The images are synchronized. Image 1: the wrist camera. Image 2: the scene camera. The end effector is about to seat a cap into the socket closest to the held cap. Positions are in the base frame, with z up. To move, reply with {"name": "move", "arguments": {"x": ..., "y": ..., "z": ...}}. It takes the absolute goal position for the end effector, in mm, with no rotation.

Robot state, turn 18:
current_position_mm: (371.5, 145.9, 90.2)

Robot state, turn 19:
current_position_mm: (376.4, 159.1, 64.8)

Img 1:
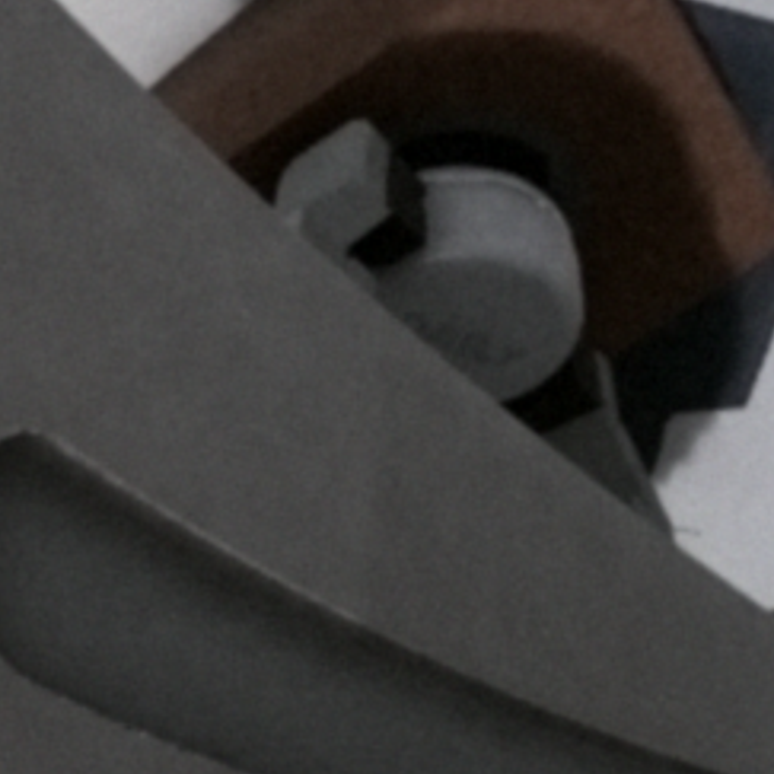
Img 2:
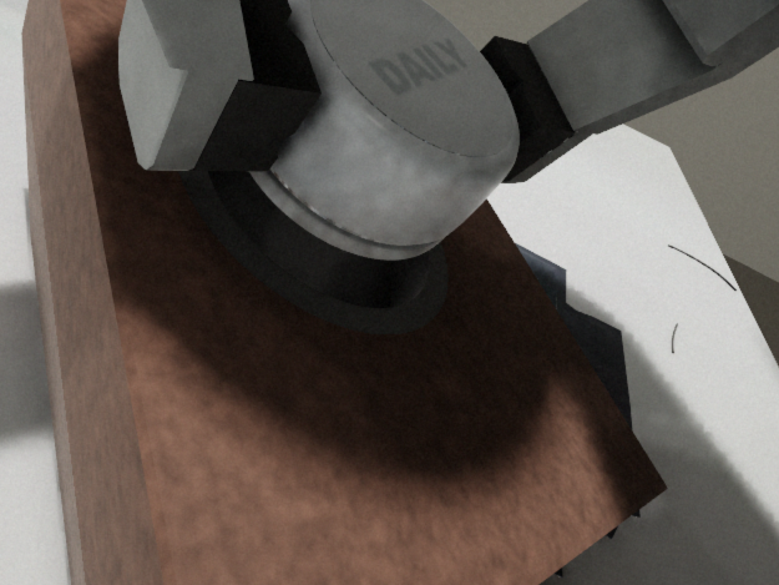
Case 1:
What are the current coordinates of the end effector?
(376.4, 159.1, 64.8)
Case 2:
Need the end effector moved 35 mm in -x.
{"name": "move", "arguments": {"x": 341.4, "y": 159.1, "z": 64.8}}
